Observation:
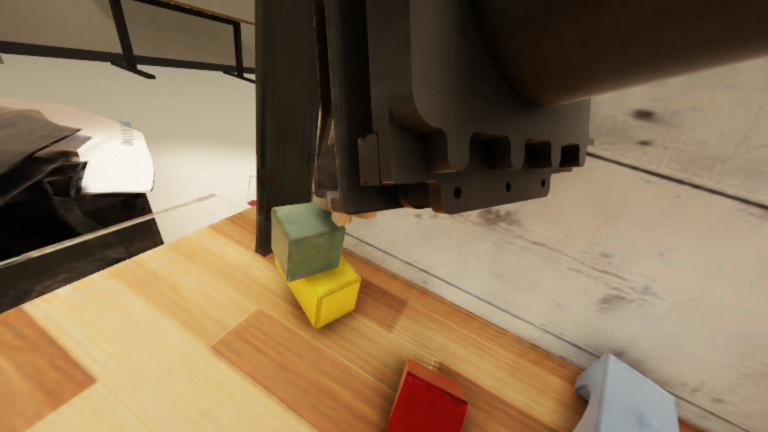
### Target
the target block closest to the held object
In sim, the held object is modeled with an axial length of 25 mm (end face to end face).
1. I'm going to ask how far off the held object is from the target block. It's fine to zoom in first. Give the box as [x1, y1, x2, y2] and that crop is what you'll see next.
[240, 100, 450, 310]
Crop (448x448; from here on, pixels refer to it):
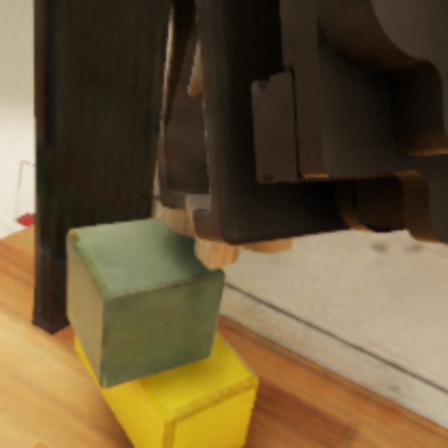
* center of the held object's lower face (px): (226, 234)
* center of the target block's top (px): (146, 249)
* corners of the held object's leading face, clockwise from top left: (158, 218), (239, 204), (292, 249), (209, 271)
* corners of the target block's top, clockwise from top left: (65, 227), (178, 213), (228, 272), (105, 298)
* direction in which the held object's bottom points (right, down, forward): [-0.22, 0.83, 0.51]
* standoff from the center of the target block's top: 4 mm
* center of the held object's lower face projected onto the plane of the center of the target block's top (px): (223, 248)

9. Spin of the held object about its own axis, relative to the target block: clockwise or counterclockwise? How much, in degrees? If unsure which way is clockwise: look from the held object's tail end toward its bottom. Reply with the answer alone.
counterclockwise, 4.8°

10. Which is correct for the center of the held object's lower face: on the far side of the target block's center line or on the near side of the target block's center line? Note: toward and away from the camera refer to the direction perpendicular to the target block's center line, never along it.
far side

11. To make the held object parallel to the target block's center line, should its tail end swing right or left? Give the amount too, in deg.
left, 0.2°

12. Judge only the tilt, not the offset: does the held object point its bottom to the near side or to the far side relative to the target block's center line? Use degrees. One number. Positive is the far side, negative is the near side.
-0.1
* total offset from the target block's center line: 20 mm
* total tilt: 0.3°
